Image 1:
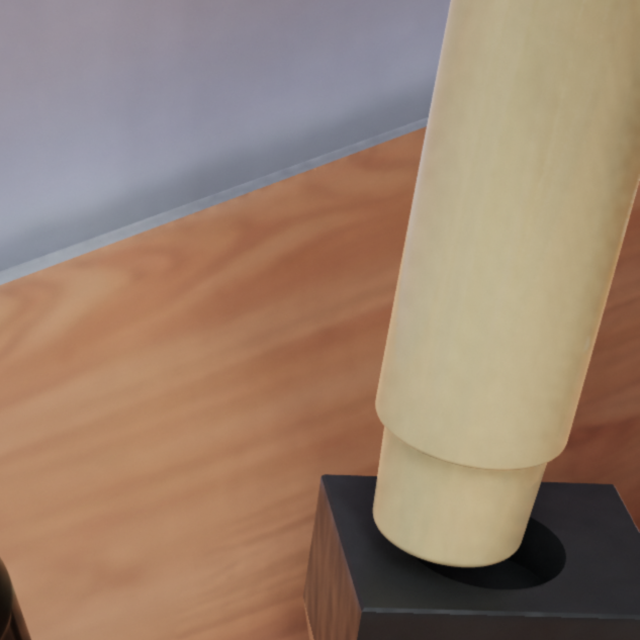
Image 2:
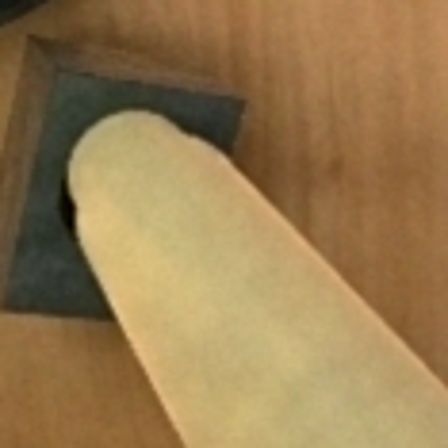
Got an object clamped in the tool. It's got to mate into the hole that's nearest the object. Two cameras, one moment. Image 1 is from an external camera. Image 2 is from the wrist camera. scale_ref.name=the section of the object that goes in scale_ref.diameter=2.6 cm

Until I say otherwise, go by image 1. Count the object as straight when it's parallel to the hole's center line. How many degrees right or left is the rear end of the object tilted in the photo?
2° right.
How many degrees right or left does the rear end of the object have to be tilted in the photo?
2° left.
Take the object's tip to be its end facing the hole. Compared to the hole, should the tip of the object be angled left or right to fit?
Right.
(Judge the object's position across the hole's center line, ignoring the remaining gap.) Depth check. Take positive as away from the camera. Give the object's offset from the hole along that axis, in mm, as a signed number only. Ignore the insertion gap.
-4.7
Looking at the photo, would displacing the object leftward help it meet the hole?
No
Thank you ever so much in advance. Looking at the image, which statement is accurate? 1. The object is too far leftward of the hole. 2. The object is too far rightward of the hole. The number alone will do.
1
